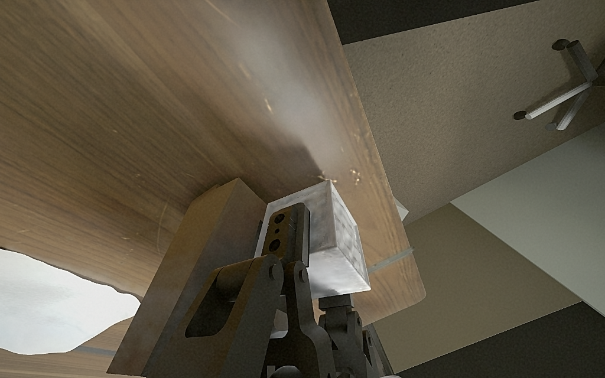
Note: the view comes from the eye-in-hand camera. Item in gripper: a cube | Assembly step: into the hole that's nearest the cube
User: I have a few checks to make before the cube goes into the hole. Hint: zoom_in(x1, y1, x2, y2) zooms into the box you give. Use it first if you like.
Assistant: zoom_in(200, 150, 400, 350)
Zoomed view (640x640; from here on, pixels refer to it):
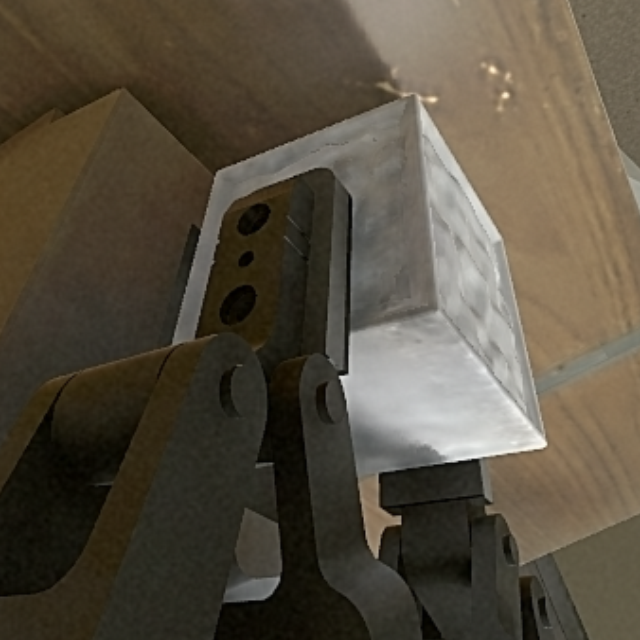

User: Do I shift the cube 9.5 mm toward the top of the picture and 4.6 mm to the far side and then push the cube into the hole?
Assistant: Not yet. That move goes the wrong way. Move the cube 9.5 mm toward the bottom of the picture and 4.6 mm to the far side. Then push it straight in.

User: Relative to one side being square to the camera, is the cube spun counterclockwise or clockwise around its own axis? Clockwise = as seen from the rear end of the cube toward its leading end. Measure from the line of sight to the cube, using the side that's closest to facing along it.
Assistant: Clockwise
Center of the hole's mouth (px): (240, 372)
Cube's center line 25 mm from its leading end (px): (360, 297)
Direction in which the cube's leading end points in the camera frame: [-0.86, 0.34, 0.37]
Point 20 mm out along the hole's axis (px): (311, 356)

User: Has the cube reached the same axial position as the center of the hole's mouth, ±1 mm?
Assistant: No
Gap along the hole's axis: 12.3 mm
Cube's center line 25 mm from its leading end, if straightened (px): (359, 297)
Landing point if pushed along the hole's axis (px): (221, 333)
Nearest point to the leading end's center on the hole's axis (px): (283, 362)
